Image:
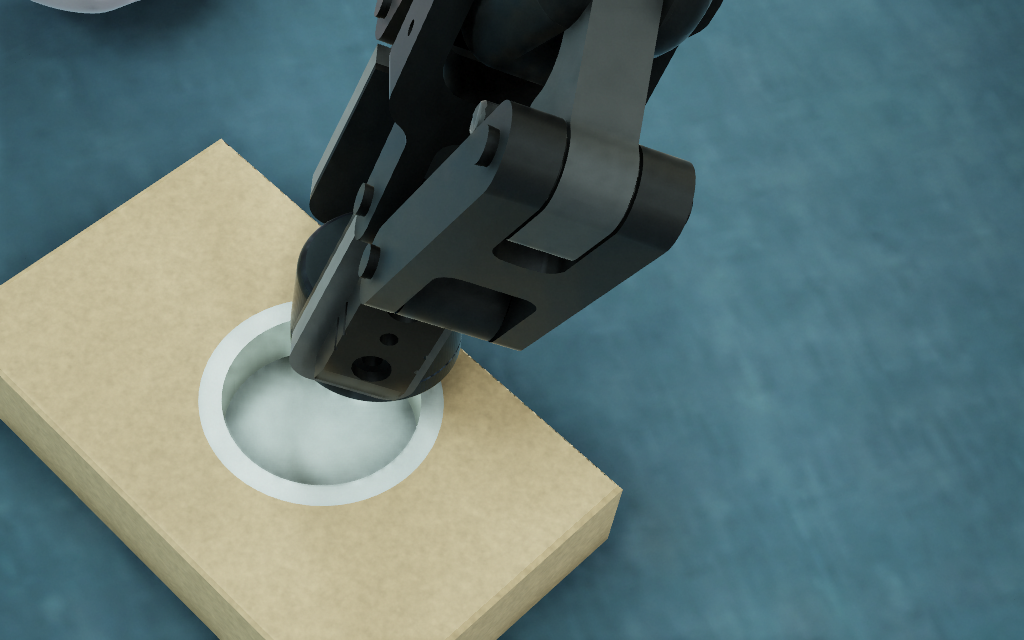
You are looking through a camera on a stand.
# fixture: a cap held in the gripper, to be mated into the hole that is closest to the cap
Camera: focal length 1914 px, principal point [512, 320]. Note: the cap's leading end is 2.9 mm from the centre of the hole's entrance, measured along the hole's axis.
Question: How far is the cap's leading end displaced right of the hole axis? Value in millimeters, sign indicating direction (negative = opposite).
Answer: 8.8
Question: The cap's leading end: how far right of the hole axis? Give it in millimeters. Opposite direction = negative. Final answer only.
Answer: 8.8
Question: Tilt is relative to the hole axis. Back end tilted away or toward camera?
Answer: away
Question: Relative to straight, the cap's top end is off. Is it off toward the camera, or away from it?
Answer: away
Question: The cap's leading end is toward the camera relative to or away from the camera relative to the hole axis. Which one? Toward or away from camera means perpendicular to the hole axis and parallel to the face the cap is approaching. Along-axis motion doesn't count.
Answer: Away
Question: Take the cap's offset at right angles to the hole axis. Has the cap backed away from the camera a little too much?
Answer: Yes
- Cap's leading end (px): [375, 336]
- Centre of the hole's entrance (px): [321, 398]
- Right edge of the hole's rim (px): [421, 404]
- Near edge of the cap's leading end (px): [372, 403]
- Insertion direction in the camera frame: [-0.11, 0.57, 0.82]
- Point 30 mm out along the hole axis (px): [326, 301]
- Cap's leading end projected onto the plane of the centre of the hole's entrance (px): [374, 345]
